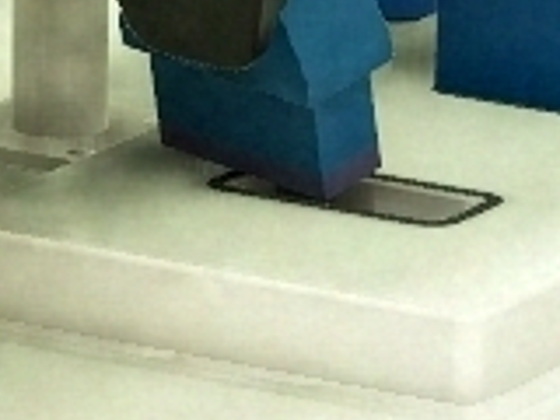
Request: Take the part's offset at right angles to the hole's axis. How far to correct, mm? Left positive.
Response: -6.8 mm

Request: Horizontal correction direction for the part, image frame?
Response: right

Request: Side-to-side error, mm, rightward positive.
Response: -6.8 mm

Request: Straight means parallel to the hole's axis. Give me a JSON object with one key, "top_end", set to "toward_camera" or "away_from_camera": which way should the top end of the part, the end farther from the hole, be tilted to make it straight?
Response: {"top_end": "away_from_camera"}

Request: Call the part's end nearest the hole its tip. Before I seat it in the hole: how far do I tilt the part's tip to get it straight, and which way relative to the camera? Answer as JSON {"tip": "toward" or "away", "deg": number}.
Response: {"tip": "toward", "deg": 13}

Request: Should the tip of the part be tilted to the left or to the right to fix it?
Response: The tip should be tilted to the left.

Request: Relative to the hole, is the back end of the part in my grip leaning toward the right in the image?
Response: No

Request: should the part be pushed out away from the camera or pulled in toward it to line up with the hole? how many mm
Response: pulled in toward the camera, 4.7 mm

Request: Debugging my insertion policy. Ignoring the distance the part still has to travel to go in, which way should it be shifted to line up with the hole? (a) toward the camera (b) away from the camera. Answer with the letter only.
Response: a

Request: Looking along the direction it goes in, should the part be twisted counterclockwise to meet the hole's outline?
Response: Yes.

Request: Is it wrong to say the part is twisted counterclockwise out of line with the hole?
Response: Yes
